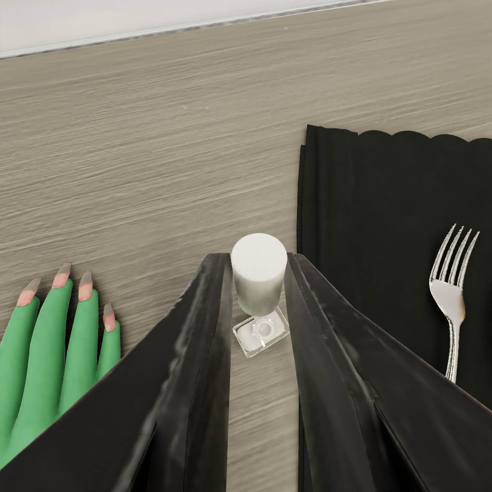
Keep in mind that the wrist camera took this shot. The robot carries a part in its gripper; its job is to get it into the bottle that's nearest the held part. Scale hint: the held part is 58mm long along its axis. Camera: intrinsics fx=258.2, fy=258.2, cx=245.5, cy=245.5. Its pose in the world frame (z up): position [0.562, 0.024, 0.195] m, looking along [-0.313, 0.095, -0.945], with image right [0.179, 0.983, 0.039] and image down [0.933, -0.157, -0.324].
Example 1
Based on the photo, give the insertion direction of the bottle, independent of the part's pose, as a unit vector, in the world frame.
[0.00, 0.00, -1.00]
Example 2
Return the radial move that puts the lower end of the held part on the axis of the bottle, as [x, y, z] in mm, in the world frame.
[5.3, 5.0, 0.0]
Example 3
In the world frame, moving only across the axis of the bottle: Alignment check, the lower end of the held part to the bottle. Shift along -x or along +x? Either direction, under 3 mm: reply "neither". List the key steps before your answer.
Move right ≈ 5.9 mm, along [0.18, 0.98, 0.00]
Move toward the bottom of the picture ≈ 4.3 mm, along [0.98, -0.18, 0.00]
x: 5.9 × 0.18 + 4.3 × 0.98 = 5.3 mm
Answer: +x
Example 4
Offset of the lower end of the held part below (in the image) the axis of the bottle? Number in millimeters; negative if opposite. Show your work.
Leading end at (258, 318), bottle at (264, 329)
Gap along the axis ≈ 26.7 mm
Pushed straight in, it lands at (254, 321)
Its miss has a component of 8.0 px toward the top of the picture
Scale that way ≈ 1.86 px/mm
Offset = 8.0 / 1.86 = 4.3 mm
Answer: -4.3
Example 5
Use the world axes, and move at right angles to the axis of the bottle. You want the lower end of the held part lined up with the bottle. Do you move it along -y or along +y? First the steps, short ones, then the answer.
Move right ≈ 5.9 mm, along [0.18, 0.98, 0.00]
Move toward the bottom of the picture ≈ 4.3 mm, along [0.98, -0.18, 0.00]
y: 5.9 × 0.98 + 4.3 × -0.18 = 5.0 mm
Answer: +y
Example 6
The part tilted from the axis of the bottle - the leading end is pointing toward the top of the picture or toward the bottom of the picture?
down
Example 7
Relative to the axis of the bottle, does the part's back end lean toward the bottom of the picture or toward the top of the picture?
up
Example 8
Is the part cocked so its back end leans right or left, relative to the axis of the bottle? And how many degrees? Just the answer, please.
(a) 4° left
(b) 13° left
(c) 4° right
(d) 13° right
a
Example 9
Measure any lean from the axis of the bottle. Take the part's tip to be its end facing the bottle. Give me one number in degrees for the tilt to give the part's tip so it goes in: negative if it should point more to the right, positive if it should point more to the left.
+4°
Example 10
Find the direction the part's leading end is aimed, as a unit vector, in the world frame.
[0.25, 0.03, -0.97]
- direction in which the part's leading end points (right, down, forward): [0.04, 0.55, 0.84]
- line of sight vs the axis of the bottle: 6°
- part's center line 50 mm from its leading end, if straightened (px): (273, 308)
